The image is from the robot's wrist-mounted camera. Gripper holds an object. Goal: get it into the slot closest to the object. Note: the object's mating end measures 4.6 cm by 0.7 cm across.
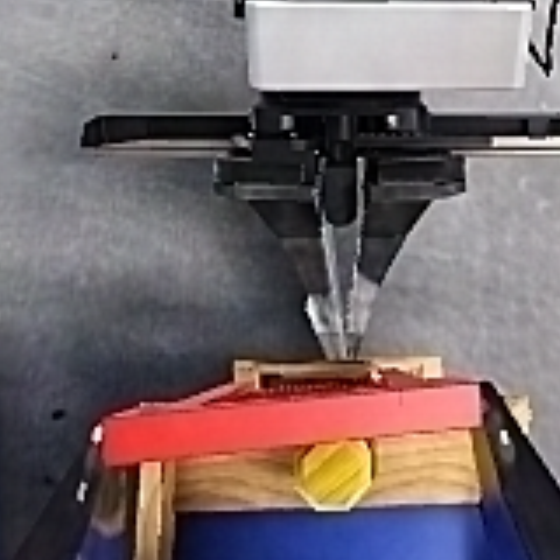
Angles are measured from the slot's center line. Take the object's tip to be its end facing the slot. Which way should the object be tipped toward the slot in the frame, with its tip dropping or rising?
dropping
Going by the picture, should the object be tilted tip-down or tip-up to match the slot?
tip-down
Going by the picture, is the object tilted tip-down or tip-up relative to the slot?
tip-up
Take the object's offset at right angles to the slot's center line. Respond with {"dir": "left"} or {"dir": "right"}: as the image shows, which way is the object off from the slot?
{"dir": "left"}
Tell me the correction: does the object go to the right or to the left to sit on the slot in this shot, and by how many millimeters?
To the right, 6 millimeters
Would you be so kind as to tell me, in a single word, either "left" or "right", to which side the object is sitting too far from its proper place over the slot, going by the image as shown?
left
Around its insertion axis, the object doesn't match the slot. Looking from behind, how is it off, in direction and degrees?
Counter-clockwise by 4°
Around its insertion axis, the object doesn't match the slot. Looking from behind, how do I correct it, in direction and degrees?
Clockwise by 4°
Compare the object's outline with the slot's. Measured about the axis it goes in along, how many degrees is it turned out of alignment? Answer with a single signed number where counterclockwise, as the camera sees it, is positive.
+4 degrees
